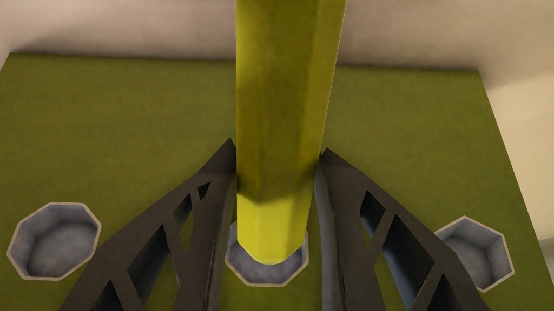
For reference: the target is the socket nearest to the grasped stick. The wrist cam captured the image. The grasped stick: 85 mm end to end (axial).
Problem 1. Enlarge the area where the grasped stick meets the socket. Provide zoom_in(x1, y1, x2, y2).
zoom_in(130, 51, 390, 311)
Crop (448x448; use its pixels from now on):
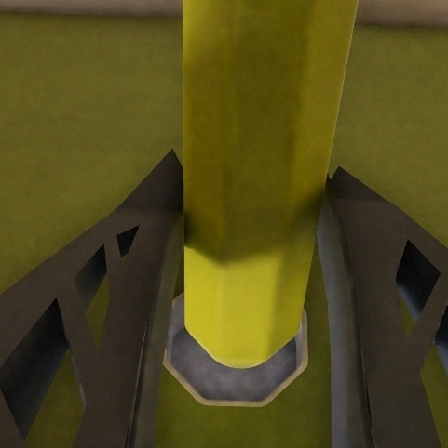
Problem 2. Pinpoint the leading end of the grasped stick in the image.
(240, 335)
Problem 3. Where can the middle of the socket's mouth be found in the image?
(235, 335)
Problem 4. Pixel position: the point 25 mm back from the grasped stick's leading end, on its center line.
(249, 234)
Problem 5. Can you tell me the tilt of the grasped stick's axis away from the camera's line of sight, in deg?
33
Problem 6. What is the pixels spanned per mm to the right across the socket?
6.2
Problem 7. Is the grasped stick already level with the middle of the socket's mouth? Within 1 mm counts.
yes
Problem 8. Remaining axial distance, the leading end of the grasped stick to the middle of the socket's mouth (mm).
0.8 mm
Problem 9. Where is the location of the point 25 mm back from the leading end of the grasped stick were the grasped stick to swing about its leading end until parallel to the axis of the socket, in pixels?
(245, 255)
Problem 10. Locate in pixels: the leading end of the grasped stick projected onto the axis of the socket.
(235, 333)
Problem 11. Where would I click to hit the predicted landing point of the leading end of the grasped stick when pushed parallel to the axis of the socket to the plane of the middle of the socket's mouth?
(240, 337)
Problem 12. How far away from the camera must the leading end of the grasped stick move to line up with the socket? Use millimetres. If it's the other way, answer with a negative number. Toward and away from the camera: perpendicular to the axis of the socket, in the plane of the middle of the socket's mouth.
0.2
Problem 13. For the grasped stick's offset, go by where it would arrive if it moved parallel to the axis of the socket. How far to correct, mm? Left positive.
0.8 mm
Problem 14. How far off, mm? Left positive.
-0.8 mm
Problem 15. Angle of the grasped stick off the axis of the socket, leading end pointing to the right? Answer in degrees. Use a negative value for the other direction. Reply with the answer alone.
-1
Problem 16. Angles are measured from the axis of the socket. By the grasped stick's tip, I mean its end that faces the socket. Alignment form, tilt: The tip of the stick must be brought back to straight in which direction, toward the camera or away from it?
The tip must be brought back 8° away from the camera.
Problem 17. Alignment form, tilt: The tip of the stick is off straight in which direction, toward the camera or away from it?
The tip is off straight by 8° toward the camera.
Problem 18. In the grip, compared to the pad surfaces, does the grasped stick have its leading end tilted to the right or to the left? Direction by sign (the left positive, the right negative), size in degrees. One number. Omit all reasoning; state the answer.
0
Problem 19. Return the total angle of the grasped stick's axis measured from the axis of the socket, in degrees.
8
